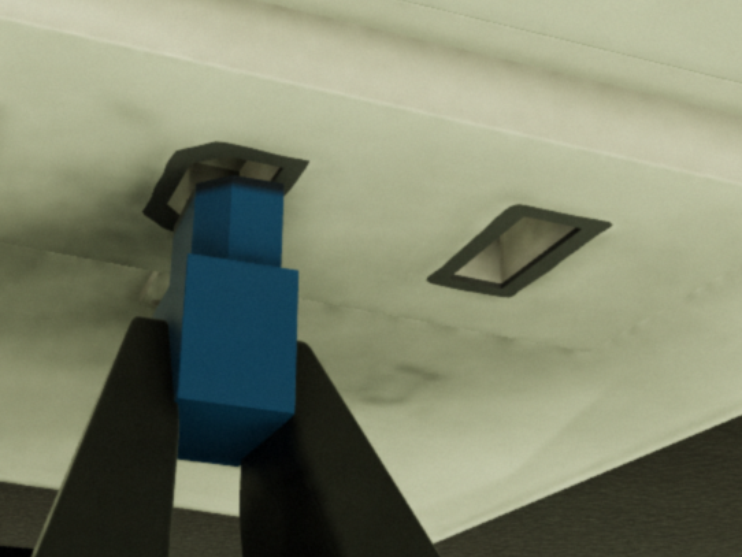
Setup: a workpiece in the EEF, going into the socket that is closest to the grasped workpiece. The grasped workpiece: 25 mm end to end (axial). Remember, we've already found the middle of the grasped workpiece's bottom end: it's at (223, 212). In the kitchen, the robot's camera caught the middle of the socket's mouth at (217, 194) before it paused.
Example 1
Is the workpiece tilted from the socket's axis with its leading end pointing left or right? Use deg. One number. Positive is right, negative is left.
-1
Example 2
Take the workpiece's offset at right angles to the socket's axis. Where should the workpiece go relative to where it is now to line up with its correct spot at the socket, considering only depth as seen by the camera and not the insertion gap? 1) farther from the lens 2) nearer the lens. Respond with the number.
1
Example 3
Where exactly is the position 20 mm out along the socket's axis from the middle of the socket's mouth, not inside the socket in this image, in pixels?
(203, 361)
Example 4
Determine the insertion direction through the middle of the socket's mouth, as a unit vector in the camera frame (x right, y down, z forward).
[0.08, -0.89, 0.45]
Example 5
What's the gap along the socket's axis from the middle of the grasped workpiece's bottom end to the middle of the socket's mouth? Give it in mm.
3 mm
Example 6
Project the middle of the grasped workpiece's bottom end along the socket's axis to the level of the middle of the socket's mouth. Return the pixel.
(225, 187)
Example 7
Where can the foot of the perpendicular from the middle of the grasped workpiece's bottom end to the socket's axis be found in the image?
(215, 219)
